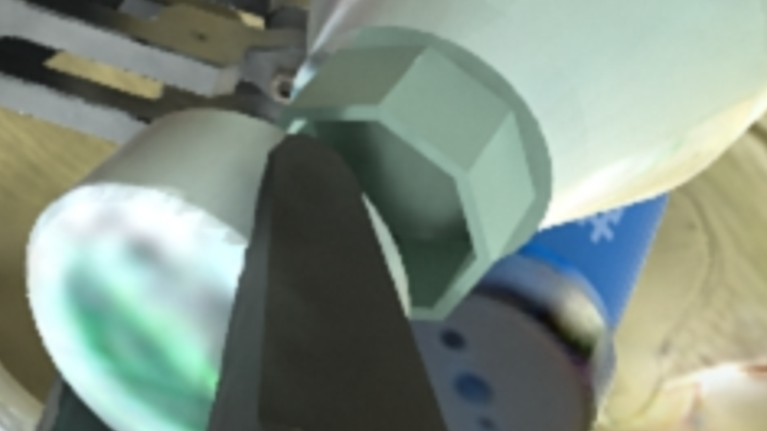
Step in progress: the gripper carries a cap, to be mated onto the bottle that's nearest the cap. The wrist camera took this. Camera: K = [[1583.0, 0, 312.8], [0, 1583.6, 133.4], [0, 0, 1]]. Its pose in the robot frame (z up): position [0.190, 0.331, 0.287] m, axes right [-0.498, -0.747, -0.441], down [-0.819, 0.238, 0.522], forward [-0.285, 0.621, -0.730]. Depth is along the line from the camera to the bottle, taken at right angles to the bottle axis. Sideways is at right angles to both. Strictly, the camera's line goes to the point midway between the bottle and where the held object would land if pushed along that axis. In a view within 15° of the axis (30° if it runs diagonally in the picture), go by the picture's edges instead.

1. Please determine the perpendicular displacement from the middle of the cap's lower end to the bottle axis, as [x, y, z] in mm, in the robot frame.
[-3.7, -4.9, 0.0]

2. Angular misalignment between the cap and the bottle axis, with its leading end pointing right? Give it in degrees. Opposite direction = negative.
+3

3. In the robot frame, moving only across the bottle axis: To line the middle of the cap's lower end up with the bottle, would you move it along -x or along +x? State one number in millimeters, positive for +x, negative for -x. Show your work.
Move right ≈ 5.6 mm, along [-0.88, -0.47, 0.00]
Move farther from the camera ≈ -2.6 mm, along [-0.47, 0.88, 0.00]
x: 5.6 × -0.88 + -2.6 × -0.47 = -3.7 mm
So: -3.7

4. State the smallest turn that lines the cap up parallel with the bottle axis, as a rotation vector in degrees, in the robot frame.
[1, -3, 0]

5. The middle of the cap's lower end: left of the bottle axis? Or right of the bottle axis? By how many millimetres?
Left, 5.6 mm

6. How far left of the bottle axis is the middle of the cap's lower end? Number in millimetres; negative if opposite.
+5.6

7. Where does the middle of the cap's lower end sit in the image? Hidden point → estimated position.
(257, 253)

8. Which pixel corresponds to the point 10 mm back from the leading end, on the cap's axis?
(198, 317)

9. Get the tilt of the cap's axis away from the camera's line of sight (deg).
47°

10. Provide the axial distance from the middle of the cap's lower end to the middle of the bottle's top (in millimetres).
9.5 mm

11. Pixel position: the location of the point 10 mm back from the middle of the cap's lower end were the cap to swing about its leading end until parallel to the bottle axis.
(202, 322)

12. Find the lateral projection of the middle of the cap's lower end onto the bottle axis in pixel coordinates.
(319, 277)
